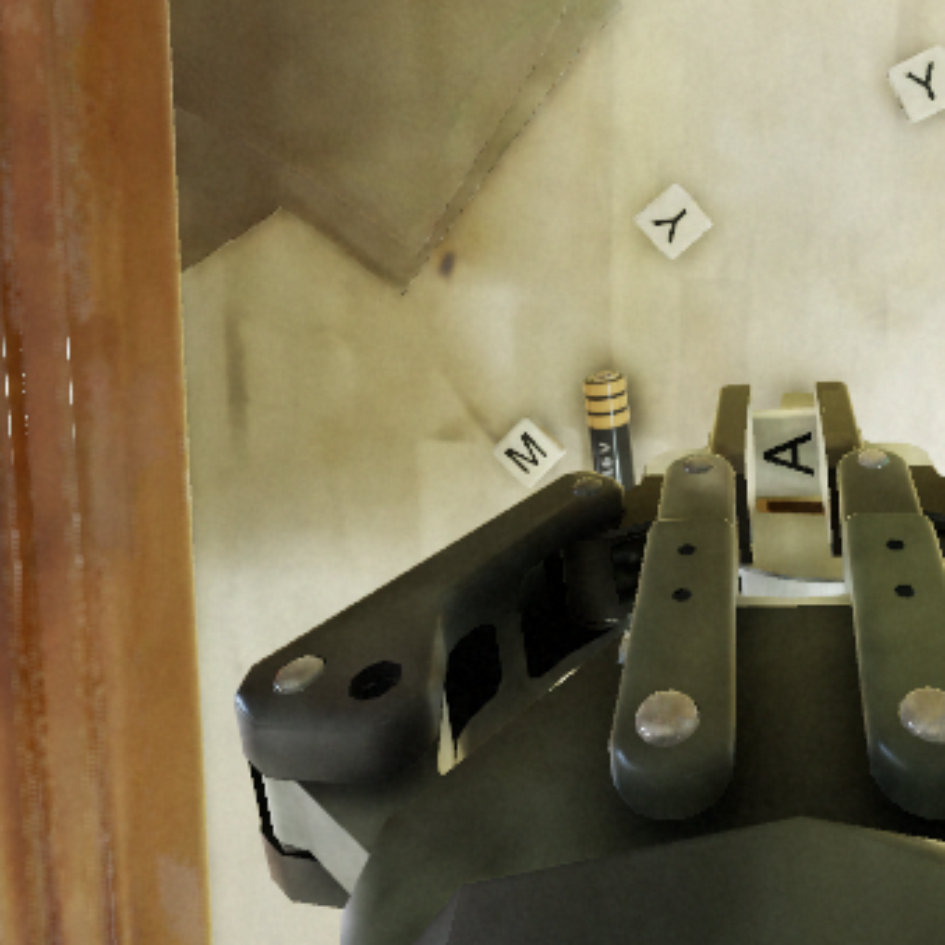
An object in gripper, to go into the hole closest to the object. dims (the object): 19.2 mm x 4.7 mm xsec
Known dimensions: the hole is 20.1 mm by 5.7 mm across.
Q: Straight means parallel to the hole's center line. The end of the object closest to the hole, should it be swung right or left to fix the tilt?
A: It should be swung left.

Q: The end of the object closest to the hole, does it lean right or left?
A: It leans right.

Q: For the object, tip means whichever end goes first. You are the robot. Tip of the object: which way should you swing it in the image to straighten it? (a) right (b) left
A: b

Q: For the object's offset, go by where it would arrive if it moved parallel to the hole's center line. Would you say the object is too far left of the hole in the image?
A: Yes

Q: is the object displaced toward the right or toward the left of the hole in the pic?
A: toward the left
